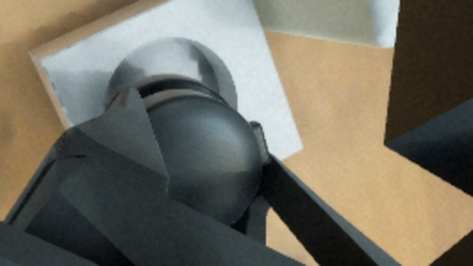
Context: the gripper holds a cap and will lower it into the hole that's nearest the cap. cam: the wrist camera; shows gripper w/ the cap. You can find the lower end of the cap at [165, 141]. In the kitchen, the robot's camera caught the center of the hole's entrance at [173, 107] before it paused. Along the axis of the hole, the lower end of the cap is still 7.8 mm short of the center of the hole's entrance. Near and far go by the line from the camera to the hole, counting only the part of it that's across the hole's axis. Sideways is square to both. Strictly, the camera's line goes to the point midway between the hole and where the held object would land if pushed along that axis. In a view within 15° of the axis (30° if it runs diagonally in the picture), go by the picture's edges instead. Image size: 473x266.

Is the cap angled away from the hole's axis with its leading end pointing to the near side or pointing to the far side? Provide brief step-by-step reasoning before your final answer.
If it were straight, the cap would be seen about 22° from end-on
It's seen about 20° from end-on
Its rear end leans 22 - 20 = 2° to the near side, so its leading end points to the far side
Final answer: far side

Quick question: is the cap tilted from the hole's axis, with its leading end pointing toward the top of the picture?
yes

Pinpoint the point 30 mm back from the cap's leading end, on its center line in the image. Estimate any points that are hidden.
[188, 171]

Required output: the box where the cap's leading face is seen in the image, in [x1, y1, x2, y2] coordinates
[95, 72, 232, 206]

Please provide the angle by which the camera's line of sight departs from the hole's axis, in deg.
21 degrees

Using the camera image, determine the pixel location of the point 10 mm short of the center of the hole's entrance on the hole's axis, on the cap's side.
[183, 113]

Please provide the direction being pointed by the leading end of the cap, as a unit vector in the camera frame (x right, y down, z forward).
[-0.22, -0.30, 0.93]

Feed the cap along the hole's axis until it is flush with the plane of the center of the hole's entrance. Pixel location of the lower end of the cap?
[157, 136]

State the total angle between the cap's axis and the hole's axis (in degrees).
7 degrees
